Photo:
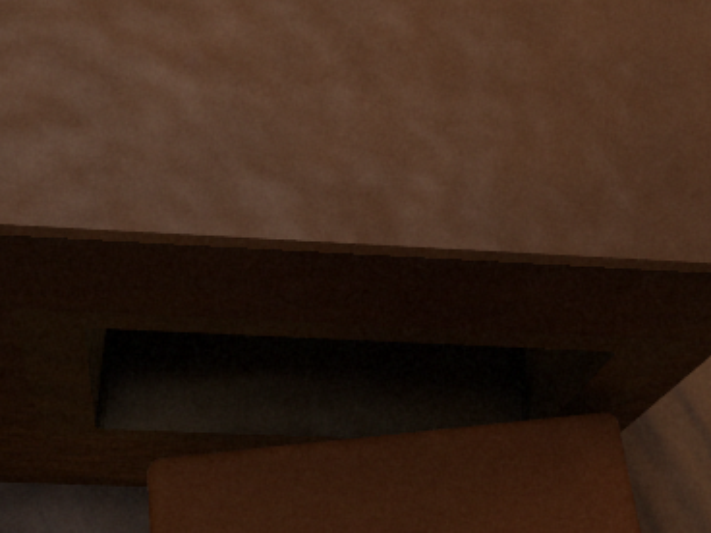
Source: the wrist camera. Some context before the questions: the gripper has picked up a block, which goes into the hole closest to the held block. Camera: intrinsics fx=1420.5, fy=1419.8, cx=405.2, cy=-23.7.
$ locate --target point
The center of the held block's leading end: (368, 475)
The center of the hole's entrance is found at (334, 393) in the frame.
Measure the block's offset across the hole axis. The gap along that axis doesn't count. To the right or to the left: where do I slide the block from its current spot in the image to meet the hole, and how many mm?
To the left, 4.2 mm
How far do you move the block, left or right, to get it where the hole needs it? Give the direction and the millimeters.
4.2 mm left
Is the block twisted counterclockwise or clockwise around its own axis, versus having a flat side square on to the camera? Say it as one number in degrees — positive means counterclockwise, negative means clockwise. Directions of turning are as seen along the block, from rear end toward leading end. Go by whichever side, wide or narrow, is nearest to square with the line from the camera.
-9
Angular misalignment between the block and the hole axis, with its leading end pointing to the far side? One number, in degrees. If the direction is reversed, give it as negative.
+1
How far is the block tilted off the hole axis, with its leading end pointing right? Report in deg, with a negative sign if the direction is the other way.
-8
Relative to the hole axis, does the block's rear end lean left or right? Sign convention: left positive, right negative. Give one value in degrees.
-8
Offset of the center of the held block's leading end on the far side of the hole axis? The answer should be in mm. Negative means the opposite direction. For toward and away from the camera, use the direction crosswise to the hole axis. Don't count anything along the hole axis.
+17.3
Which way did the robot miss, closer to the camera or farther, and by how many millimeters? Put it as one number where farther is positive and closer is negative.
+17.3 mm
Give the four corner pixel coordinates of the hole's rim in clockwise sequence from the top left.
(83, 327), (617, 351), (527, 444), (95, 428)
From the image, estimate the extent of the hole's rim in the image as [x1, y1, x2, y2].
[83, 327, 617, 444]
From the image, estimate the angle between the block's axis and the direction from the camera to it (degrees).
78°
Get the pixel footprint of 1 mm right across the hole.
8.8
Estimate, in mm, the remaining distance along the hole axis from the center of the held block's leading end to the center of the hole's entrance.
5.3 mm
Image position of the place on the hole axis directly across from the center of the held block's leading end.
(333, 441)
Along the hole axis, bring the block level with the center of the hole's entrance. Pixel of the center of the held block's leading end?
(368, 430)
